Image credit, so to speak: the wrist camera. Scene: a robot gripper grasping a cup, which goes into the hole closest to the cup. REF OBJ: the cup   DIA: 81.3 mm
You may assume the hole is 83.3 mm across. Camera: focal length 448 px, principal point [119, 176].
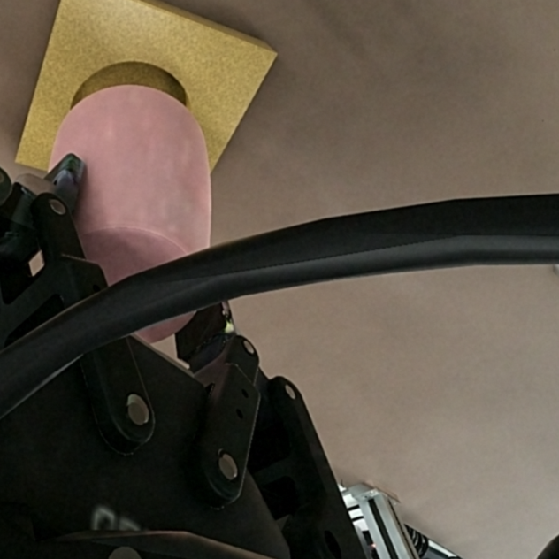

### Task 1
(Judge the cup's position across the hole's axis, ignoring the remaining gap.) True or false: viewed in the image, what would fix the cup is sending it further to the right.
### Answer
True
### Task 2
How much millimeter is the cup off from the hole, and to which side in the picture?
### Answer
3.1 mm to the left
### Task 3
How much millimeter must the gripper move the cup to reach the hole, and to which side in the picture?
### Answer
3.1 mm to the right
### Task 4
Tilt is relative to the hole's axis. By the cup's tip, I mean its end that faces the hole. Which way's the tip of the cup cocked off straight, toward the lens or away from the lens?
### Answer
Away
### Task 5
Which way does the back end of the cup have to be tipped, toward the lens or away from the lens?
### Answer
Away from the lens
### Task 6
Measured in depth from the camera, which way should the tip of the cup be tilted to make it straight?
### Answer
Toward the camera
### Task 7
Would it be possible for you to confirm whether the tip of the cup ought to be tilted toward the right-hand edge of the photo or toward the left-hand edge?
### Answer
It ought to be tilted toward the left-hand edge.
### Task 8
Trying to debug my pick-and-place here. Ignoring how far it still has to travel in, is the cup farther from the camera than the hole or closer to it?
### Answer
Closer
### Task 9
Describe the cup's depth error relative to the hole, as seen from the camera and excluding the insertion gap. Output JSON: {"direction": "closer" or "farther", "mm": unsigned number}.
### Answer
{"direction": "closer", "mm": 11.2}
